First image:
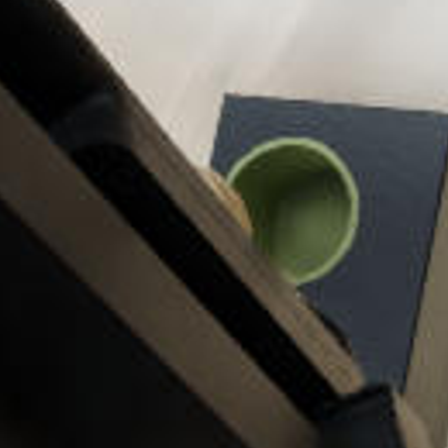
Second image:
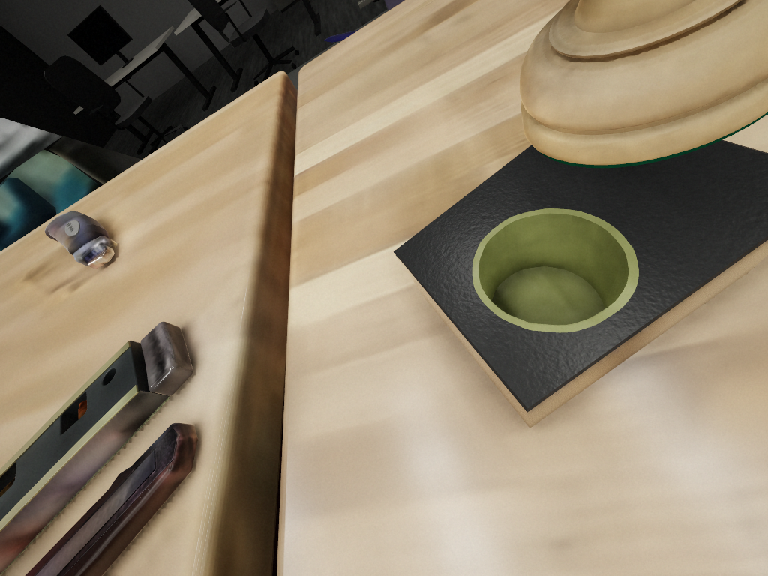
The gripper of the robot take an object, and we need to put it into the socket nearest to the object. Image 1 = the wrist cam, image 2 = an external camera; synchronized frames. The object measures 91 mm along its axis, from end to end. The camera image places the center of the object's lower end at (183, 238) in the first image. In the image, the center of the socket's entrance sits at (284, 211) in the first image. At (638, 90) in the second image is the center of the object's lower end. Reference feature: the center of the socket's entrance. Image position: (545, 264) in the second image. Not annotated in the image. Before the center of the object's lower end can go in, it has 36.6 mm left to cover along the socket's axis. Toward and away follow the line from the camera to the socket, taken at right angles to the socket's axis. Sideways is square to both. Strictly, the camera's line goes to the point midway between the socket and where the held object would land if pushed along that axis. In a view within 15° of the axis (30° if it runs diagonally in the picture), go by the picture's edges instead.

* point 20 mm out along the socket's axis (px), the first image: (244, 197)
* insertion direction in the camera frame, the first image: [0.58, 0.19, 0.79]
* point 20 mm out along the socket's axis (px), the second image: (548, 210)
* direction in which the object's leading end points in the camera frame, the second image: [0.52, 0.46, 0.72]
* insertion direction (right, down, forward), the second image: [0.41, 0.46, 0.79]
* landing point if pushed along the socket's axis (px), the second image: (596, 240)
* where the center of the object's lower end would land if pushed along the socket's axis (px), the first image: (263, 260)
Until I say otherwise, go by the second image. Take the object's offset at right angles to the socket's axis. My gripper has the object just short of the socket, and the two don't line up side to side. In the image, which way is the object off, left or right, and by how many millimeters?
Right, 9.7 mm
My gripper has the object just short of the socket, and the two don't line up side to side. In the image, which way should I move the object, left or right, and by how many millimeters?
Left, 9.7 mm
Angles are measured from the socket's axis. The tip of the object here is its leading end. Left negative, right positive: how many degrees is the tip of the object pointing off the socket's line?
8°
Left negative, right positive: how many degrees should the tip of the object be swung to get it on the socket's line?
-8°
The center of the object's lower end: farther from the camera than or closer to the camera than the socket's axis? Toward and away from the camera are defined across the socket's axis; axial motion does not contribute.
farther
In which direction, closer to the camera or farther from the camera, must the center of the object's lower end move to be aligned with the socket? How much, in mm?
closer, 7.9 mm
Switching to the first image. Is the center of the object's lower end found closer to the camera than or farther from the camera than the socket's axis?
farther
